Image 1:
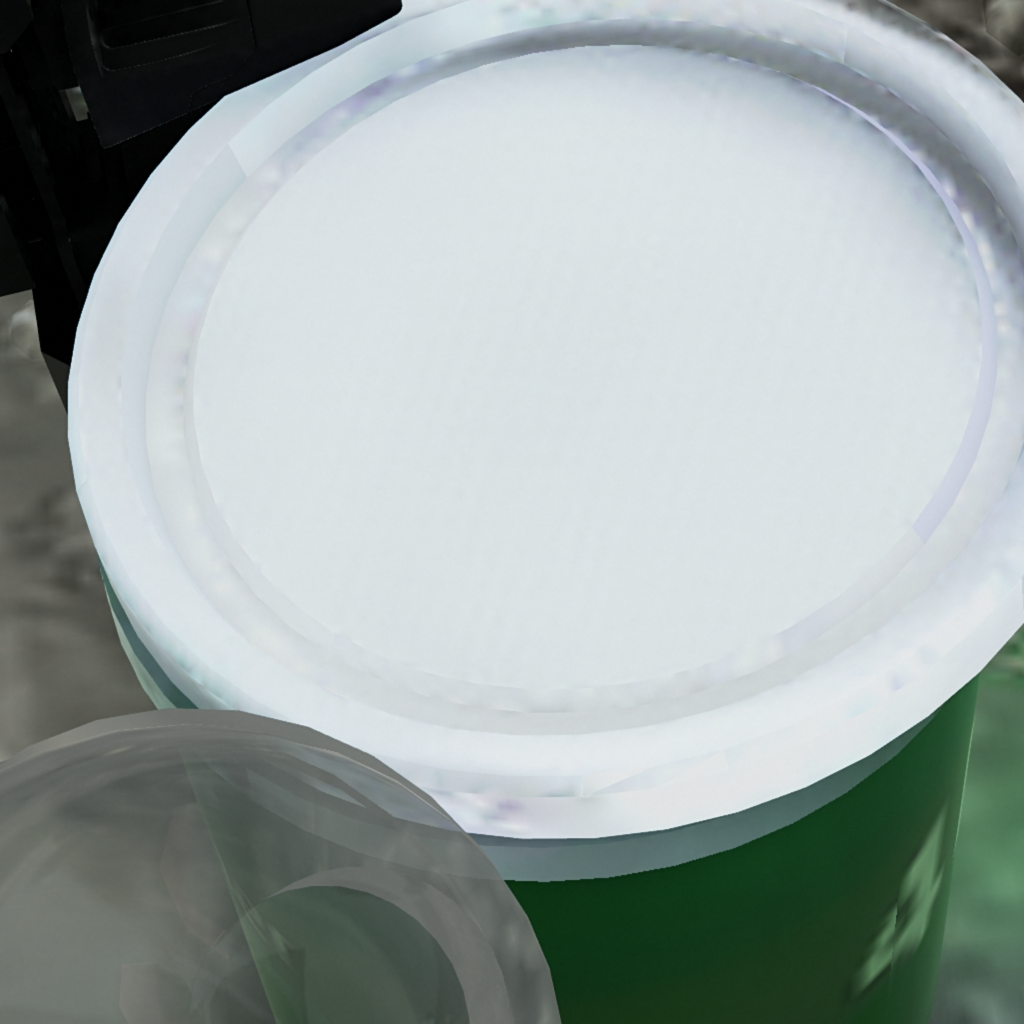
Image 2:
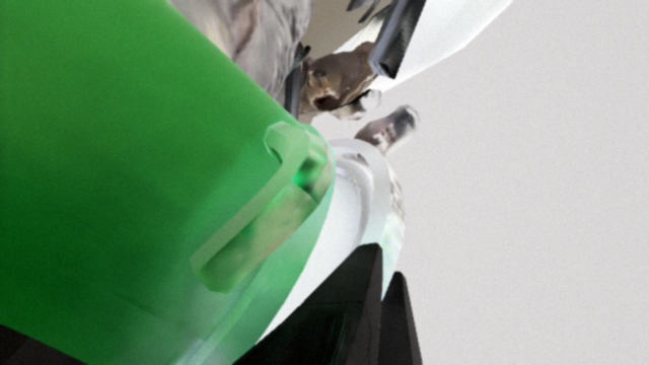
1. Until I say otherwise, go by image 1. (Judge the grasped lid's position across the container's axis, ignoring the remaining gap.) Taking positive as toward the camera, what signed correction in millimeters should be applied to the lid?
+7.2 mm
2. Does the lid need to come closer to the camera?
Yes.
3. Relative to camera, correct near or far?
Near
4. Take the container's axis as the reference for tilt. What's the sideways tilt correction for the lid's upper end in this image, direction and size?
Right, 4°
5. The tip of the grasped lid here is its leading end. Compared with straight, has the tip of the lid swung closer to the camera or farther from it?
farther
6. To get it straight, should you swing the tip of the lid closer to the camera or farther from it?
closer
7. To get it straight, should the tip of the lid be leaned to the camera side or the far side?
Lean it 4° to the camera side.
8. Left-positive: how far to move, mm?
9.1 mm
